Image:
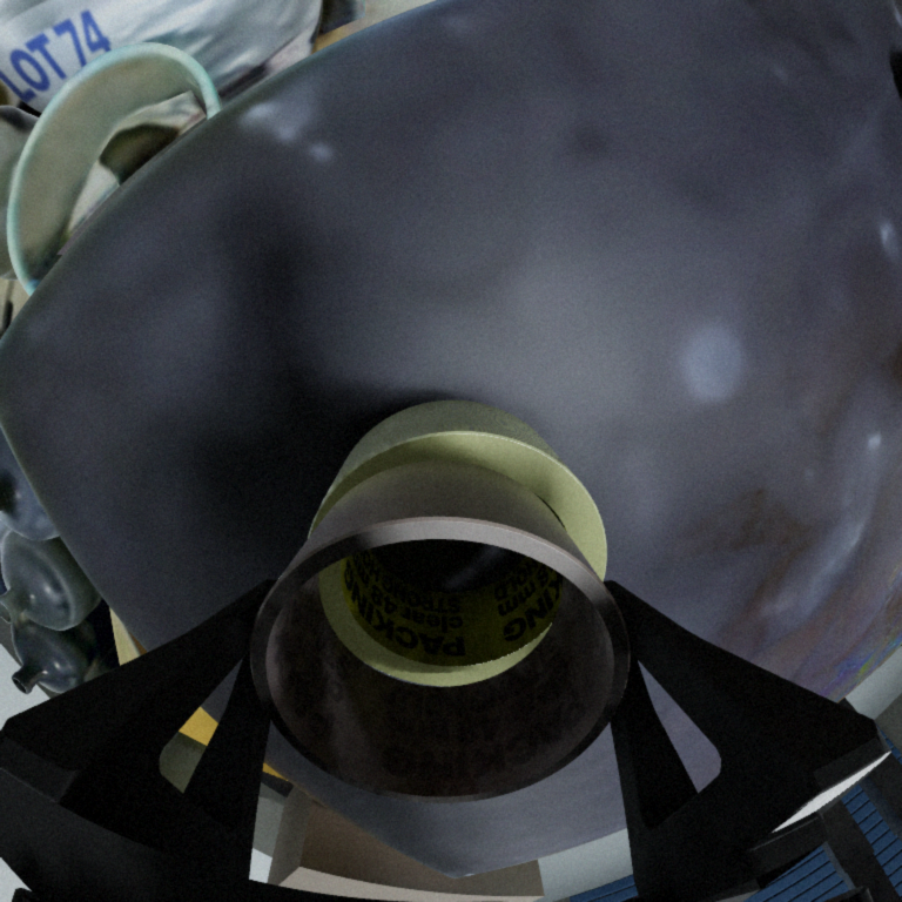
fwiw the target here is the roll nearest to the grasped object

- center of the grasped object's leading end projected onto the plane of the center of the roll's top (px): (440, 582)
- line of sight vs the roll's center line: 34°
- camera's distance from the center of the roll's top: 14.4 cm
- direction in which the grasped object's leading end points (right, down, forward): [-0.02, -0.19, 0.98]
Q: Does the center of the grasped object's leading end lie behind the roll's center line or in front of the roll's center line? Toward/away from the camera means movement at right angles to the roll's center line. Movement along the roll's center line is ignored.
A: in front
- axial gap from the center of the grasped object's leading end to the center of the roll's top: 6.5 mm
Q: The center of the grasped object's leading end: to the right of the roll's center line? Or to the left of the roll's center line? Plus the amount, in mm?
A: 5.9 mm left
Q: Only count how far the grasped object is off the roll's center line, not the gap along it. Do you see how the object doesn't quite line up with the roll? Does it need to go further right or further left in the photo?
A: It needs to go further right.
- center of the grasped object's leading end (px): (440, 594)
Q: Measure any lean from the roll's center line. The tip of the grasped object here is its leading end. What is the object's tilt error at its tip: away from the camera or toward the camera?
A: The tip is off by 6° away from the camera.
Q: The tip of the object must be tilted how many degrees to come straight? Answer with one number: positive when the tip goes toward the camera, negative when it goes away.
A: +6°
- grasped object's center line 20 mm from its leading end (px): (440, 629)
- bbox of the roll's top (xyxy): [304, 432, 607, 686]
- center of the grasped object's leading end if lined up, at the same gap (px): (459, 594)
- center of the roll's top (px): (458, 583)
